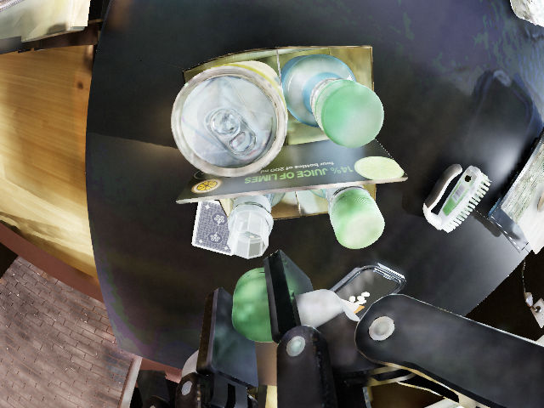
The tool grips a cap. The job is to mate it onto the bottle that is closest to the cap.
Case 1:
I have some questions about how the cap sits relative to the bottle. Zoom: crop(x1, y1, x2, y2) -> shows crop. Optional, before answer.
crop(180, 190, 340, 350)
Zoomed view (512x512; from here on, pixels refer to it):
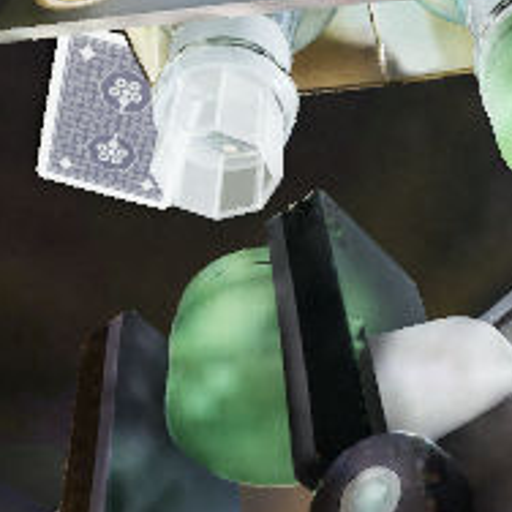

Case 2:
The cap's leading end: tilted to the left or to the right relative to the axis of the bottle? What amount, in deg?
1° left

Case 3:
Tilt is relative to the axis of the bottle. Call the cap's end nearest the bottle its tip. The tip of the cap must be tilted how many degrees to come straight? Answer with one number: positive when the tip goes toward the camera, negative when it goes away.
+14°

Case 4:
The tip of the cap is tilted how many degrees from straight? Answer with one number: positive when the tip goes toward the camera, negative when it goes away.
-14°

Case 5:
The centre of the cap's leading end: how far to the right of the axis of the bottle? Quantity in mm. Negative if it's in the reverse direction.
10

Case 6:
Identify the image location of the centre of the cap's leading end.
(272, 322)

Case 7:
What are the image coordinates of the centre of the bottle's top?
(215, 173)

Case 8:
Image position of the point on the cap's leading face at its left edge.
(176, 316)

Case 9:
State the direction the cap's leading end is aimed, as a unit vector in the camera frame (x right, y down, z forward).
[-0.04, -0.34, 0.94]

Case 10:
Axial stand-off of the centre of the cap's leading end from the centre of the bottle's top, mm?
28 mm

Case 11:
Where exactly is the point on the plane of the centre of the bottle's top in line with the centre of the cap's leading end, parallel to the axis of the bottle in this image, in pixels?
(277, 177)

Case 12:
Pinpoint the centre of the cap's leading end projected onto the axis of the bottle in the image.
(198, 318)
